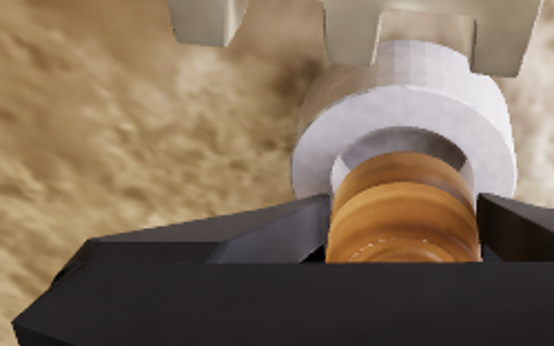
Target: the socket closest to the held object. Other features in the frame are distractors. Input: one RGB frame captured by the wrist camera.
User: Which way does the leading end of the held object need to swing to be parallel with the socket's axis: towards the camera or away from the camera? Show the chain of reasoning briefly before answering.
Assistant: Leading end at (403, 206)
10 mm back along its center line: (403, 234)
If it were straight, that would be at (402, 236)
The difference has a component of 2.5 px towards the camera
At about 3.06 px/mm, that's 2.5 / 3.06 = 0.8 mm
Its tail end leans asin(0.8 / 10) = 5° that way, so its leading end points away from the camera
Answer: Towards
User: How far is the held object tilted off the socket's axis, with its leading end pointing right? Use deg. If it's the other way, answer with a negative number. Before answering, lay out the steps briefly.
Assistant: Leading end at (403, 206)
10 mm back along its center line: (403, 234)
If it were straight, that would be at (402, 236)
The difference has a component of 0.7 px right
At about 4.39 px/mm, that's 0.7 / 4.39 = 0.2 mm
Its tail end leans asin(0.2 / 10) = 1° that way, so its leading end points left
Answer: -1
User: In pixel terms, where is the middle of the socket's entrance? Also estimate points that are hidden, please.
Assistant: (402, 184)
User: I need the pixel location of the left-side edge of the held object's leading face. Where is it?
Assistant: (334, 205)
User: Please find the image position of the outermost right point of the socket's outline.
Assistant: (474, 186)
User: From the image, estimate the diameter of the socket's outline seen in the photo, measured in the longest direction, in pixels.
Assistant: 143 px
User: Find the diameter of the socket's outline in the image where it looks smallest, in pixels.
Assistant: 108 px
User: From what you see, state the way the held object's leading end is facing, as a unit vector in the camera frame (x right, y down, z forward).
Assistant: [0.00, -0.66, 0.76]
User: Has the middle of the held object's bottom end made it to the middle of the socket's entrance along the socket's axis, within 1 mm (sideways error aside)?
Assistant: No
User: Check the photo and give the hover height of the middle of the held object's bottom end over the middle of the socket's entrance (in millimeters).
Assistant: 5.9 mm
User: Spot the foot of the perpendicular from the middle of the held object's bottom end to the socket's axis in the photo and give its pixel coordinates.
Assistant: (402, 200)
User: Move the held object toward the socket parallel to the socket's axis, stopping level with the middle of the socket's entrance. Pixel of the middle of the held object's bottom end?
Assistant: (404, 190)
